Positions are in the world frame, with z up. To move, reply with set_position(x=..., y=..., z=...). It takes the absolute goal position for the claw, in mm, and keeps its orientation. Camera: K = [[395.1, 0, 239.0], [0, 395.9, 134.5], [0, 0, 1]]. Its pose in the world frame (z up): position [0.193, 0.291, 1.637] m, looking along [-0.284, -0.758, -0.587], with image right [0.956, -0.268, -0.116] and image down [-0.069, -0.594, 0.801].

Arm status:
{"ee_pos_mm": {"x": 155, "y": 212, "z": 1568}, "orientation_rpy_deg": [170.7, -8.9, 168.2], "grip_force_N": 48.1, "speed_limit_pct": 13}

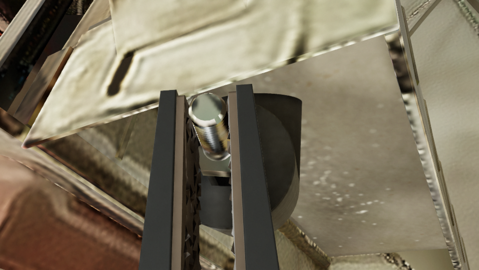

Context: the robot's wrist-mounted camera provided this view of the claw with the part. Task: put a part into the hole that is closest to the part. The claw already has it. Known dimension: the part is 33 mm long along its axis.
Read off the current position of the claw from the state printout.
{"x": 155, "y": 212, "z": 1568}
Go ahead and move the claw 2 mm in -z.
set_position(x=155, y=212, z=1566)
